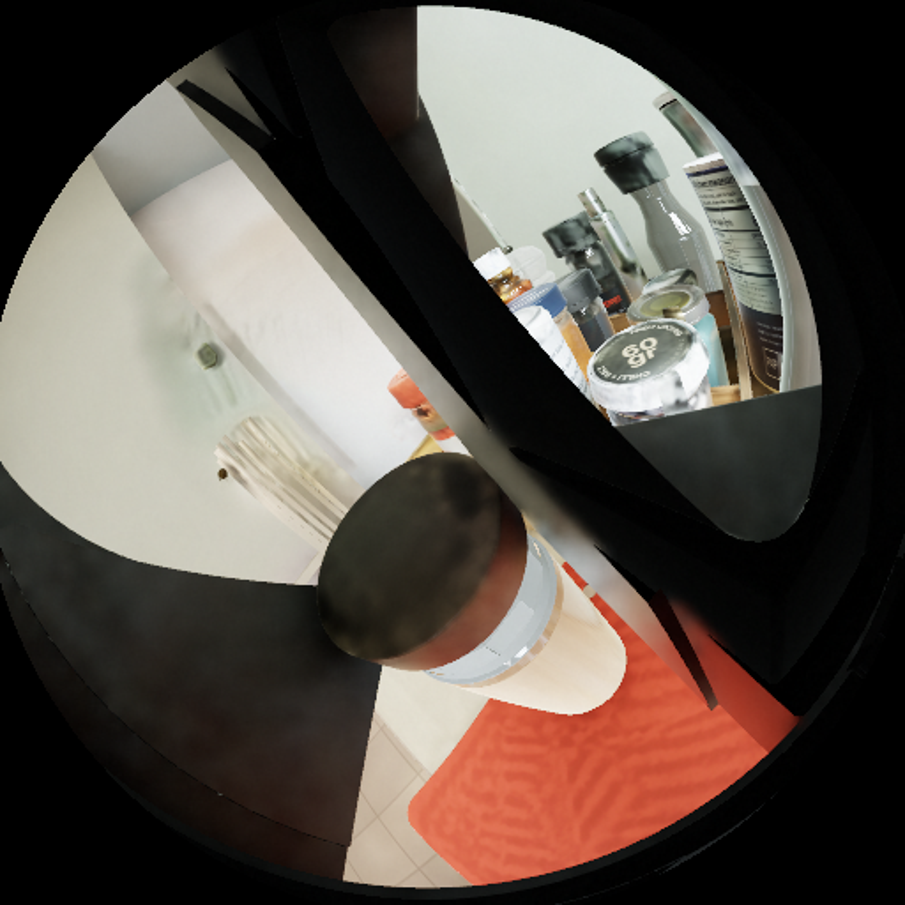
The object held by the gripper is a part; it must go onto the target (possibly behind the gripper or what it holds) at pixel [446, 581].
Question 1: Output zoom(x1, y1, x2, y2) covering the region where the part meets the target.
zoom(280, 470, 620, 810)
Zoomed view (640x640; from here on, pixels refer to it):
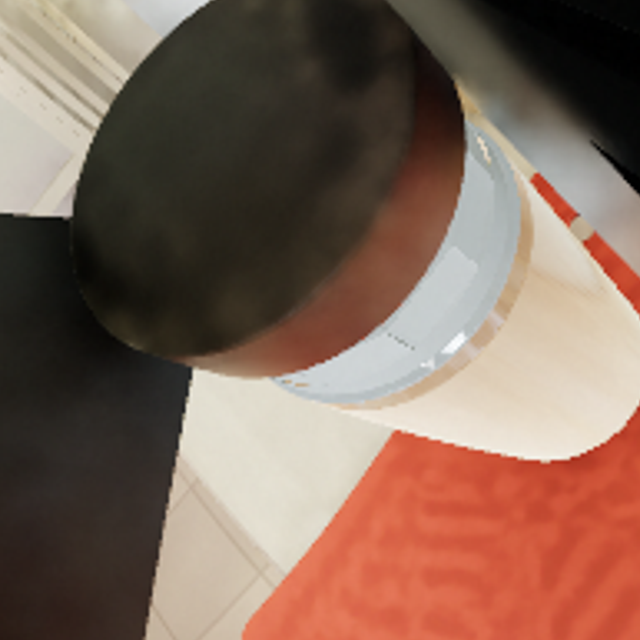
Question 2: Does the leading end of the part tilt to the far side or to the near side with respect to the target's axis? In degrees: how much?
8 degrees to the far side
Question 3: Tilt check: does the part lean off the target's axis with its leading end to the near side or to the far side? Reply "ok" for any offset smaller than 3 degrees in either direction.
far side
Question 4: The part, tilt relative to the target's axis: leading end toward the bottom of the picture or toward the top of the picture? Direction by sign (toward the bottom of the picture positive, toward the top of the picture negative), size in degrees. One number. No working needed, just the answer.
-3
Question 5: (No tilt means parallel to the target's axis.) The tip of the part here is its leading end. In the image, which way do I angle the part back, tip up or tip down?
Tip down
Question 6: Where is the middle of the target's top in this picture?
[313, 209]
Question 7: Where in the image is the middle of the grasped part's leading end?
[276, 181]
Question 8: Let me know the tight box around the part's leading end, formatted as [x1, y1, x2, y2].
[136, 16, 466, 380]
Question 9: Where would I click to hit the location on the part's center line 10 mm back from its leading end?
[223, 145]
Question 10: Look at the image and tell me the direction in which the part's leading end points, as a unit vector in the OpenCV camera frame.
[0.55, 0.63, 0.56]
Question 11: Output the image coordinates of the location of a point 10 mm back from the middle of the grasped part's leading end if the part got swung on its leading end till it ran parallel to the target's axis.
[221, 137]
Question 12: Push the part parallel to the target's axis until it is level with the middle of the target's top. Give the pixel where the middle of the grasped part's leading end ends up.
[311, 208]
